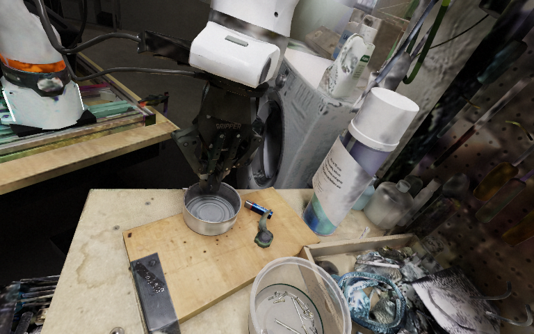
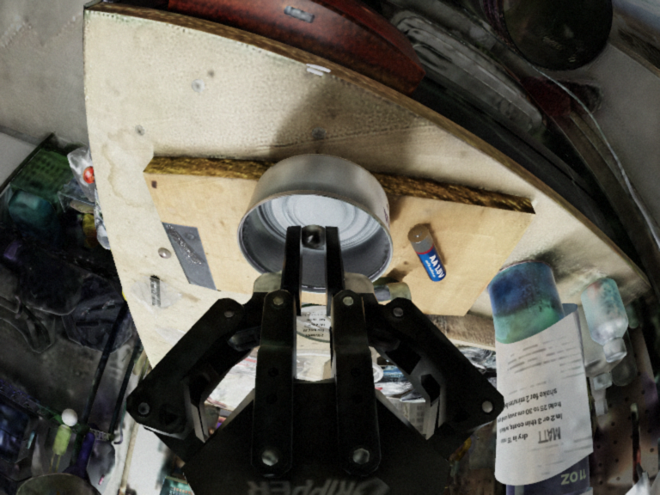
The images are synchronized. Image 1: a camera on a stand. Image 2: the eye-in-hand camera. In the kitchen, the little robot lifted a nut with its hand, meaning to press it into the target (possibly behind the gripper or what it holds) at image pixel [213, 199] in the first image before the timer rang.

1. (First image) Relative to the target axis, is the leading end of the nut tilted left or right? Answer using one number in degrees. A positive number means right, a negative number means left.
-4
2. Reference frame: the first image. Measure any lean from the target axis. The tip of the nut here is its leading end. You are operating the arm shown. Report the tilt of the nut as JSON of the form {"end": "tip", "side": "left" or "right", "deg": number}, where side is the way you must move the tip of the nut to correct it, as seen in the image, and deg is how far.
{"end": "tip", "side": "right", "deg": 4}
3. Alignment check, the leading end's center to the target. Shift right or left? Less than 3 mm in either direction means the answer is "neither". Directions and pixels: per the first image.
Right
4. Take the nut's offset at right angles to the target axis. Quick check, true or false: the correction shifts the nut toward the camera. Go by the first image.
True
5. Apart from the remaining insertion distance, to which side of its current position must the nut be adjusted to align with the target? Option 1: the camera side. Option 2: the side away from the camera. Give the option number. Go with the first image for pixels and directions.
1
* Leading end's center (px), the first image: (207, 187)
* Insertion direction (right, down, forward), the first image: [-0.27, 0.75, 0.60]
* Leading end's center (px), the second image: (313, 234)
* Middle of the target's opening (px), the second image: (313, 252)
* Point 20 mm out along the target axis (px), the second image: (309, 283)
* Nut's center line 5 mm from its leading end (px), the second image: (313, 242)
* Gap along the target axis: 5 mm
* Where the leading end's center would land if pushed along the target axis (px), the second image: (314, 226)
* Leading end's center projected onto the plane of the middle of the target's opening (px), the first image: (207, 190)
